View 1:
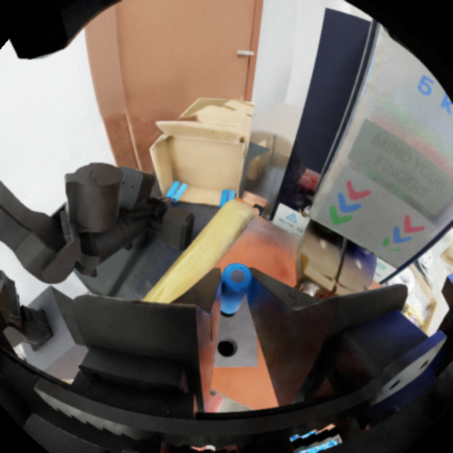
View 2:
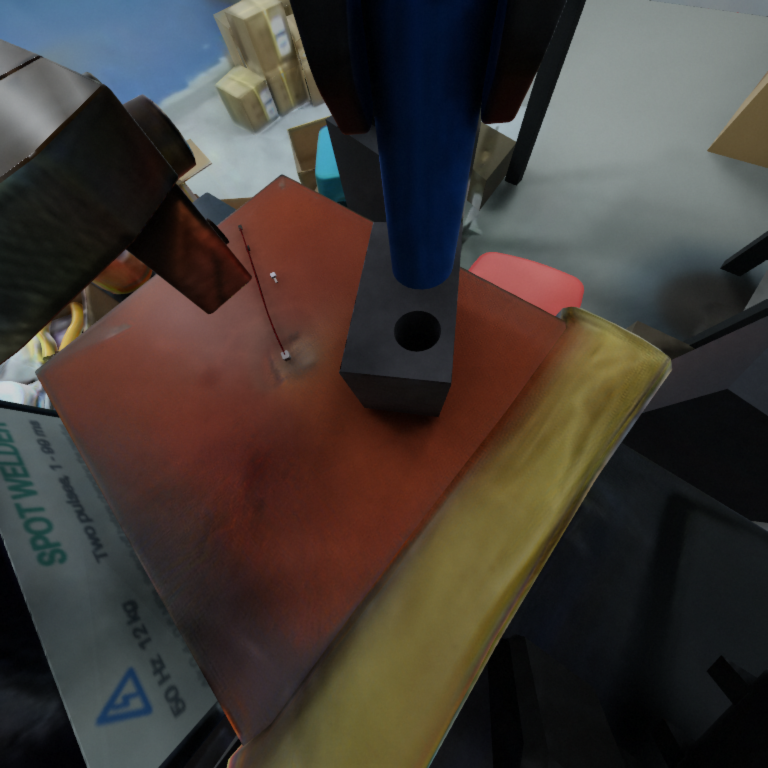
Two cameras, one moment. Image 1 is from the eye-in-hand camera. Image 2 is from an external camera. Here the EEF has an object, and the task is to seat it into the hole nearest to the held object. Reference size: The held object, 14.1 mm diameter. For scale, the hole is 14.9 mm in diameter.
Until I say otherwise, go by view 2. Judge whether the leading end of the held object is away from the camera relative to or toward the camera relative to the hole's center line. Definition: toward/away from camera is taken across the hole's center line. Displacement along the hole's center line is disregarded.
away
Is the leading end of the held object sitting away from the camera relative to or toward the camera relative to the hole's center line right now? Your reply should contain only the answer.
away
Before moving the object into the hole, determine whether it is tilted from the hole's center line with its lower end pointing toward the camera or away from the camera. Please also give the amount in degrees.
0°
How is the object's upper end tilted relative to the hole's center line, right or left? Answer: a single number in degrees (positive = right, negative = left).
0
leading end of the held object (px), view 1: (229, 304)
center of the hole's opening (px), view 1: (227, 308)
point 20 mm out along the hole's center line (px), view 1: (229, 301)
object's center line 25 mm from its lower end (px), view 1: (232, 292)
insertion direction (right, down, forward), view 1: [-0.06, 0.61, 0.79]
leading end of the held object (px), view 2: (422, 267)
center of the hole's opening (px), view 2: (417, 330)
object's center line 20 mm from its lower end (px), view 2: (424, 175)
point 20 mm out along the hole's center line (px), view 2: (417, 287)
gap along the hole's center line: 23.3 mm
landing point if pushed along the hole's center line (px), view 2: (420, 323)
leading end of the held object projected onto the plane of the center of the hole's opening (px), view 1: (226, 311)
